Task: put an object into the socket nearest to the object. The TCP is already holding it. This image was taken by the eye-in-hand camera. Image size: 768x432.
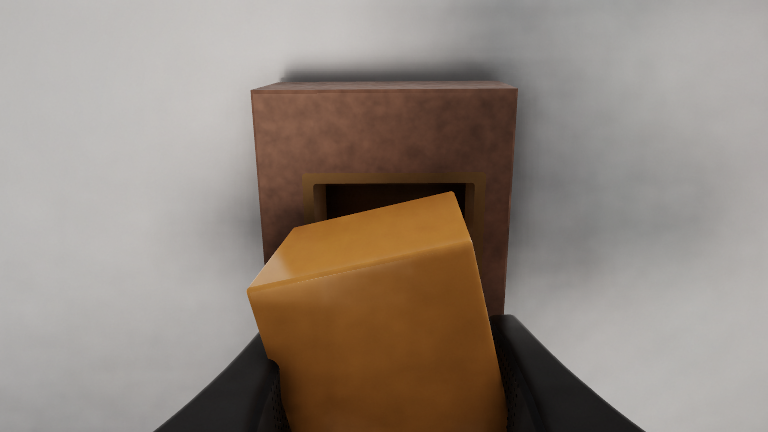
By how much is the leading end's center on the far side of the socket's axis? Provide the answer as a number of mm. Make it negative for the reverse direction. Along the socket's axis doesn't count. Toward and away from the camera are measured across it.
3.3

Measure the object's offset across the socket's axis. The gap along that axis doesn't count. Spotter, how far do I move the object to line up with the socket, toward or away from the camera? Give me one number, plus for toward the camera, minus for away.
+3.3 mm

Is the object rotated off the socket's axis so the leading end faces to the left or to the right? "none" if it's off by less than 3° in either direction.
none

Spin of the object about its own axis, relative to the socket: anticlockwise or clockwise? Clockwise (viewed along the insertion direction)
anticlockwise

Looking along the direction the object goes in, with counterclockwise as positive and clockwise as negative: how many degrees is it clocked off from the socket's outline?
13°

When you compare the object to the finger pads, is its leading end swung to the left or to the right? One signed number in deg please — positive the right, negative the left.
2

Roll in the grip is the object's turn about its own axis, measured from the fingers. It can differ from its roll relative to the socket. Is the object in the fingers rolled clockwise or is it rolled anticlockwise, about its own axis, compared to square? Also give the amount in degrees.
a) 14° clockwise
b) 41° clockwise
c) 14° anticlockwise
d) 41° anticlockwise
c

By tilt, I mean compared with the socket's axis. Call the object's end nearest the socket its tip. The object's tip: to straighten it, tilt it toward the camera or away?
Toward, by 3°.

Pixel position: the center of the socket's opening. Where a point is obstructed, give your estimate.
x=393, y=258

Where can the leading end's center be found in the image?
x=390, y=284

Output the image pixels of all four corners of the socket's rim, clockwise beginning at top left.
x=312, y=182, x=475, y=183, x=469, y=329, x=319, y=327

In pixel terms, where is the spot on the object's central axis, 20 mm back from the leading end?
x=387, y=320

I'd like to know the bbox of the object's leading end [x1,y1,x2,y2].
[291, 190, 485, 370]

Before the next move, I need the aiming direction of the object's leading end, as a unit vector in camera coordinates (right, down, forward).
[0.05, -0.25, 0.97]

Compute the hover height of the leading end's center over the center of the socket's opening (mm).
9.4

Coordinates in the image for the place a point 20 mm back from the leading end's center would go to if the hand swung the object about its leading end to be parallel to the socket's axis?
x=387, y=324

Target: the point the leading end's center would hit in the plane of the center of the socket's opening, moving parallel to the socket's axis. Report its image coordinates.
x=391, y=270

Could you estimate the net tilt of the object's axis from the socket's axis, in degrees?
3
